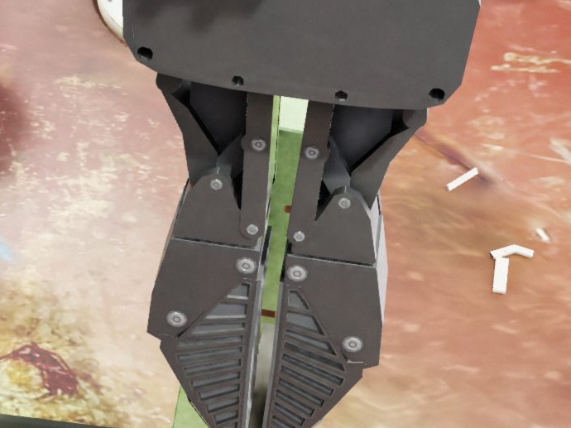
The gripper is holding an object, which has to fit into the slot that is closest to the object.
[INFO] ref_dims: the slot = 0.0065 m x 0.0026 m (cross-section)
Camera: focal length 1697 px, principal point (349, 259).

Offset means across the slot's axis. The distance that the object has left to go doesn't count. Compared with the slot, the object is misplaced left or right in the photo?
Right

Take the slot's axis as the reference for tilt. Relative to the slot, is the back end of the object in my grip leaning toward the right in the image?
No

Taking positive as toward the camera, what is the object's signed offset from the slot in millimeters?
-0.7 mm

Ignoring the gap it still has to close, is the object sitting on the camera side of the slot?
No

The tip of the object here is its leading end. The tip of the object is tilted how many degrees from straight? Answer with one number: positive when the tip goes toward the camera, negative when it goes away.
+16°

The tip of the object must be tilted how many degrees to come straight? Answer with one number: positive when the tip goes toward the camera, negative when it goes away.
-16°

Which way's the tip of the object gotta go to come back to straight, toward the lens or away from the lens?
Away
